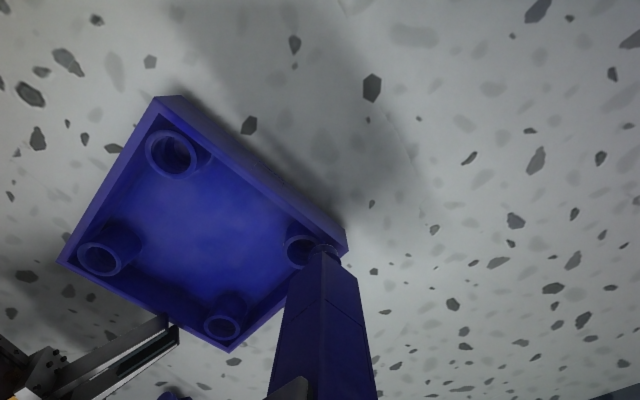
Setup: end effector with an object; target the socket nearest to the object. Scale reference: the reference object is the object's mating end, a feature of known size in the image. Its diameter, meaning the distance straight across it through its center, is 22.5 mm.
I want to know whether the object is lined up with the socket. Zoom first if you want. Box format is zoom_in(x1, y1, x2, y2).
zoom_in(270, 210, 430, 370)
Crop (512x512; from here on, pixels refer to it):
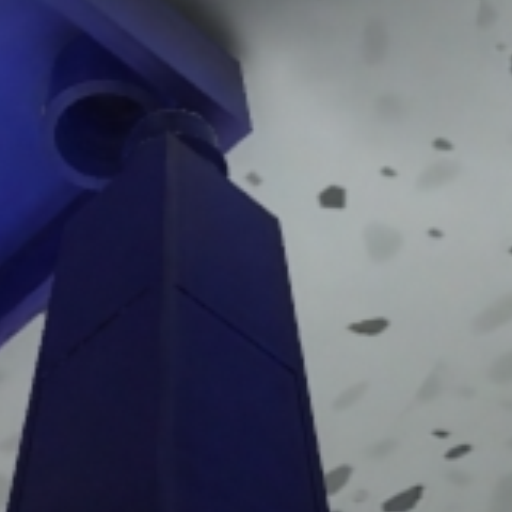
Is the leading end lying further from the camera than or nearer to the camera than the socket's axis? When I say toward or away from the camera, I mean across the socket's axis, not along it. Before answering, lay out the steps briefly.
Leading end at (172, 146), socket at (106, 137)
Gap along the axis ≈ 11.8 mm
Pushed straight in, it lands at (171, 115)
Its miss has a component of 23.5 px nearer to the camera
Scale that way ≈ 3.46 px/mm
Offset = 23.5 / 3.46 = 6.8 mm
=> nearer
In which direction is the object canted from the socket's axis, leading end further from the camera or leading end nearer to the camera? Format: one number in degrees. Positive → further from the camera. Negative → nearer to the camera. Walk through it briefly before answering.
Leading end at (172, 146)
50 mm back along its center line: (169, 318)
If it were straight, that would be at (177, 328)
The difference has a component of 9.4 px nearer to the camera
At about 4.35 px/mm, that's 9.4 / 4.35 = 2.2 mm
Its tail end leans asin(2.2 / 50) = 3° that way, so its leading end points further from the camera
=> 3
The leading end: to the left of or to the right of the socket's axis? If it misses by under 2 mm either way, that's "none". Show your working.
Leading end at (172, 146), socket at (106, 137)
Gap along the axis ≈ 11.8 mm
Pushed straight in, it lands at (171, 115)
Its miss has a component of 64.9 px to the right
Scale that way ≈ 4.17 px/mm
Offset = 64.9 / 4.17 = 15.6 mm
=> right
